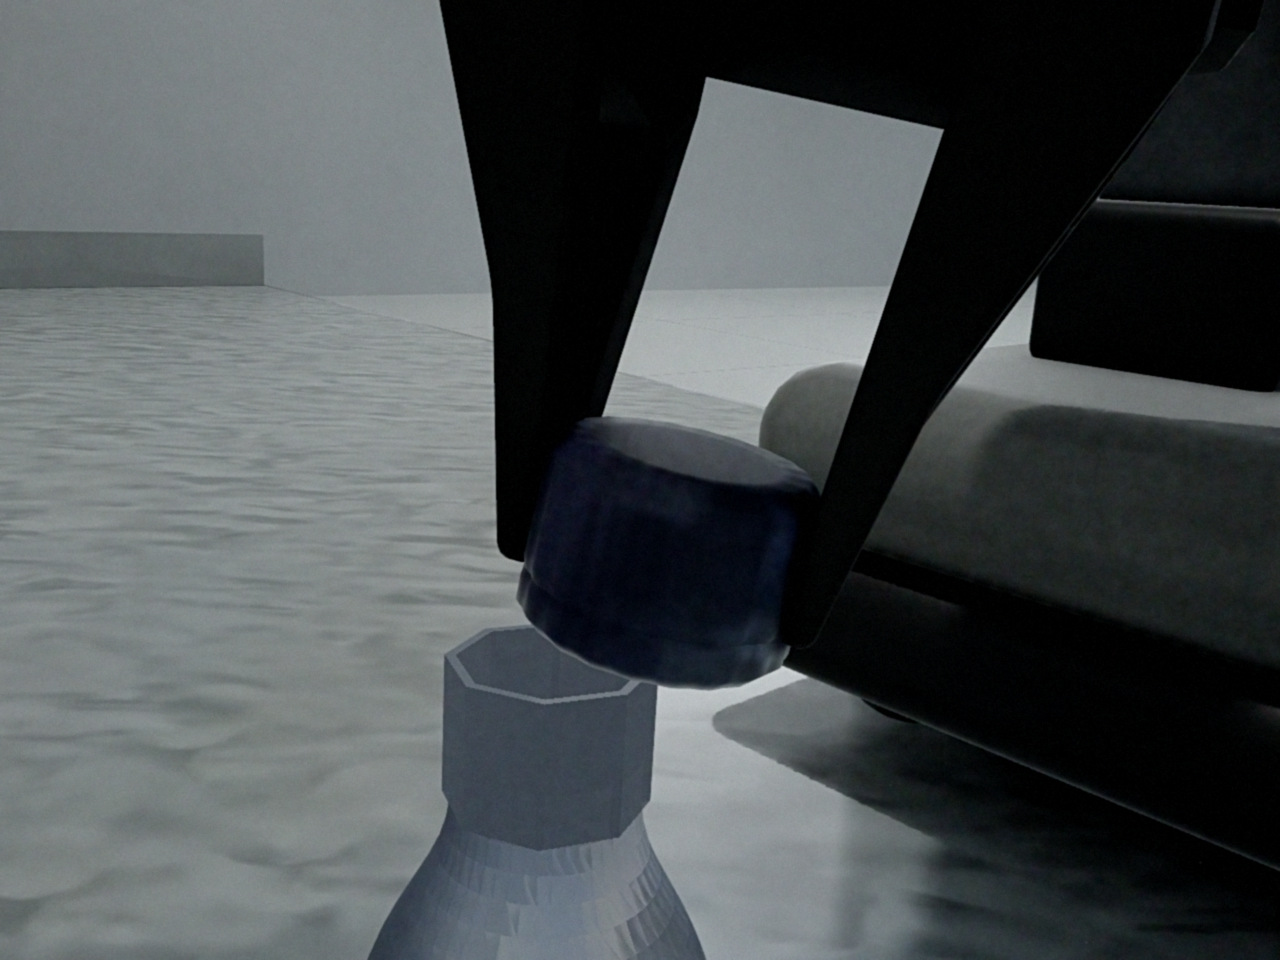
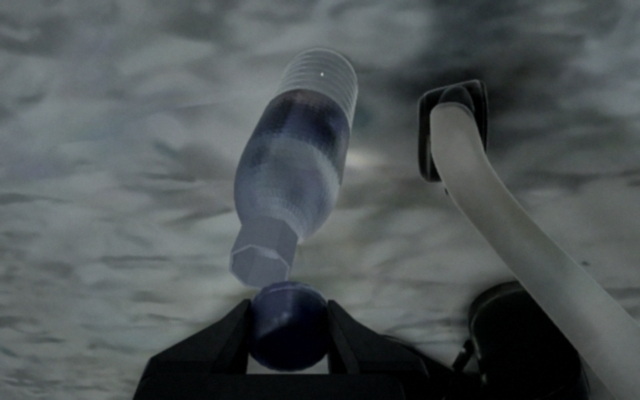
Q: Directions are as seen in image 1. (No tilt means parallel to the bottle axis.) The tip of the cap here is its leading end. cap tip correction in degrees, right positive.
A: 9
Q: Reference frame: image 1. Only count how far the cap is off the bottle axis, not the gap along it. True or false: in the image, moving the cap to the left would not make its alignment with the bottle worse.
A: True
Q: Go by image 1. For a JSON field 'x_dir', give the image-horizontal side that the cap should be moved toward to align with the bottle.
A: left
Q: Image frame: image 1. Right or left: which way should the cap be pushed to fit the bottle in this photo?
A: It should be pushed to the left.
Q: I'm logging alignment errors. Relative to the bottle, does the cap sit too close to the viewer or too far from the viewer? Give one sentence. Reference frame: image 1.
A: It sits too close to the viewer.
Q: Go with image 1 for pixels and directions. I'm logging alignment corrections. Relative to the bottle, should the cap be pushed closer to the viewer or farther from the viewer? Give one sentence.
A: It should be pushed farther from the viewer.
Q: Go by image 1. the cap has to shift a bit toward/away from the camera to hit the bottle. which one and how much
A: away, 14 mm
